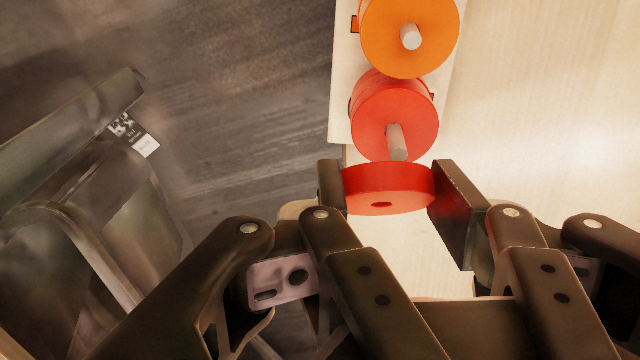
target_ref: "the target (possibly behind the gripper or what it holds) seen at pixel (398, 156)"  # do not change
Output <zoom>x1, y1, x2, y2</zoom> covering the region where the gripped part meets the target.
<zoom>320, 120, 460, 260</zoom>
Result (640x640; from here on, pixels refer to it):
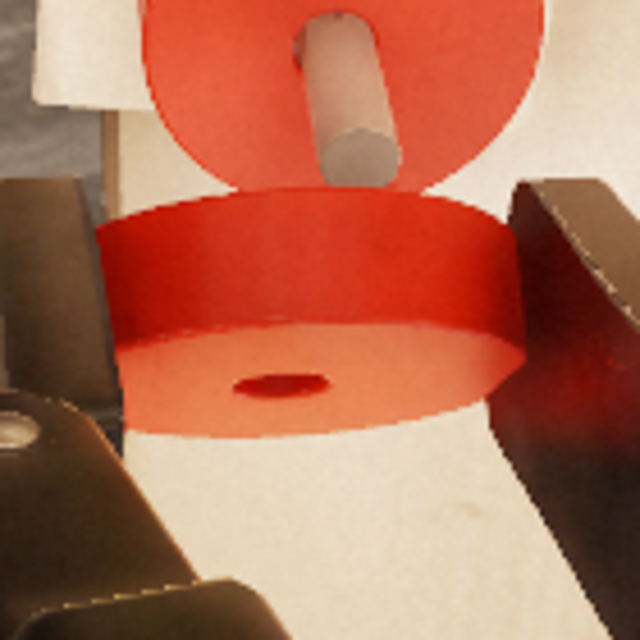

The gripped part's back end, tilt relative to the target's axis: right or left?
left

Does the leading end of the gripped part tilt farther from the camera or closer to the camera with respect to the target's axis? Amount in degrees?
39.3° closer

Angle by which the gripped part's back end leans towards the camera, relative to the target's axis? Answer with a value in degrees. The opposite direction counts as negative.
-39.3
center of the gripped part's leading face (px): (278, 261)
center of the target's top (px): (360, 164)
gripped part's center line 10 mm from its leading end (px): (287, 384)
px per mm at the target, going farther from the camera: 10.2
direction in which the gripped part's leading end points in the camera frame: [-0.03, -0.95, 0.30]
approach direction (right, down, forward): [0.04, -0.55, 0.83]
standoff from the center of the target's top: 13.0 mm
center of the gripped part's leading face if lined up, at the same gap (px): (378, 248)
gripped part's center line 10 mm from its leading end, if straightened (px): (288, 334)
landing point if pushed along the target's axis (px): (267, 177)
